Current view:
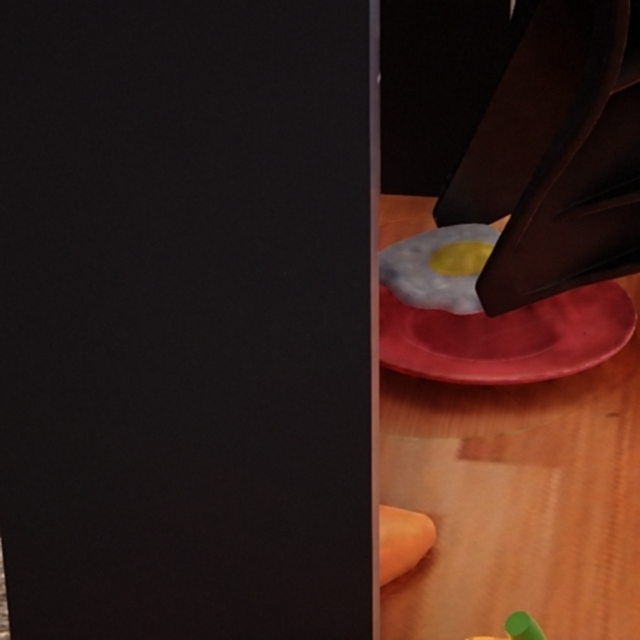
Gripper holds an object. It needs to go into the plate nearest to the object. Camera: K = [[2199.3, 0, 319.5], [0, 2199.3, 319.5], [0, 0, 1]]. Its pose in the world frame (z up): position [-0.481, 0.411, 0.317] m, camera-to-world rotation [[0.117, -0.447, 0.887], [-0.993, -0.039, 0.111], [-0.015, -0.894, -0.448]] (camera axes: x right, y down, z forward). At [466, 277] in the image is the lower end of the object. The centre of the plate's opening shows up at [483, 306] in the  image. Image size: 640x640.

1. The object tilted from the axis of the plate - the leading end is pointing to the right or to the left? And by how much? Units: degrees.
4 degrees right
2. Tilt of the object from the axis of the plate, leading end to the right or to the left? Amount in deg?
4 degrees right
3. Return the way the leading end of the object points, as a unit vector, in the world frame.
[0.01, -0.08, -1.00]
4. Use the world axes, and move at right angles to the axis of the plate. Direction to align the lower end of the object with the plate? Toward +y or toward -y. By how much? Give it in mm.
5.4 mm -y
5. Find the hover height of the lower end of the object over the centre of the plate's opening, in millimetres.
10.5
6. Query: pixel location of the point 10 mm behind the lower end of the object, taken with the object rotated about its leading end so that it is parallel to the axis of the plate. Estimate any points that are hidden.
[466, 247]
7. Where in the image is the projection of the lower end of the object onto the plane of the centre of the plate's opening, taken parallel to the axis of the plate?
[465, 307]
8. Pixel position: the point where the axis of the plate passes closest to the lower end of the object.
[483, 276]
